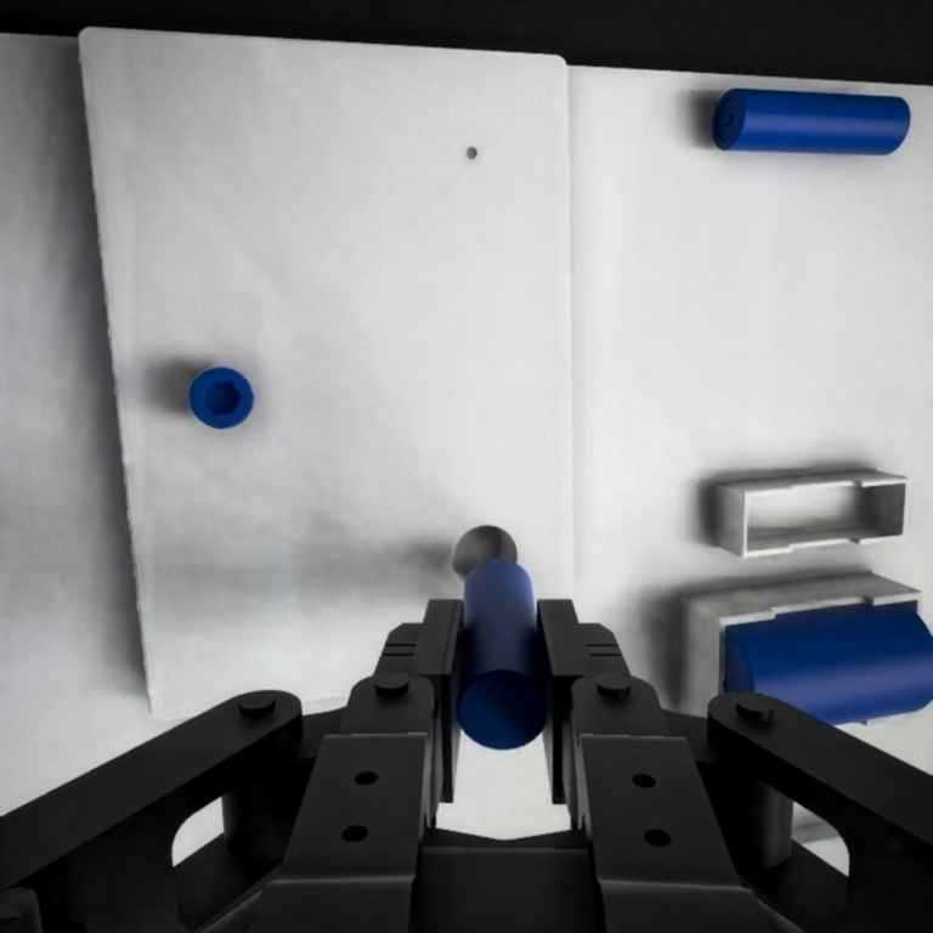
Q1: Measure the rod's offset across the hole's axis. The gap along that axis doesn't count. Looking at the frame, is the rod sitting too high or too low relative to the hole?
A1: Too low

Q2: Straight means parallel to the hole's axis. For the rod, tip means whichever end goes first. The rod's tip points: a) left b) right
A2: b

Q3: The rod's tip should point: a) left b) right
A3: a

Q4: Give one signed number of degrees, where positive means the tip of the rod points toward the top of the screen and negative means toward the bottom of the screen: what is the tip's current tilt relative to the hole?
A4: 7

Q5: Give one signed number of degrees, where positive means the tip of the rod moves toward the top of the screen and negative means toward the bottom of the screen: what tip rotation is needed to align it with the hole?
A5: -7

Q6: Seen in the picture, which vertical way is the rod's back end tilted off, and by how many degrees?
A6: Down, 7°
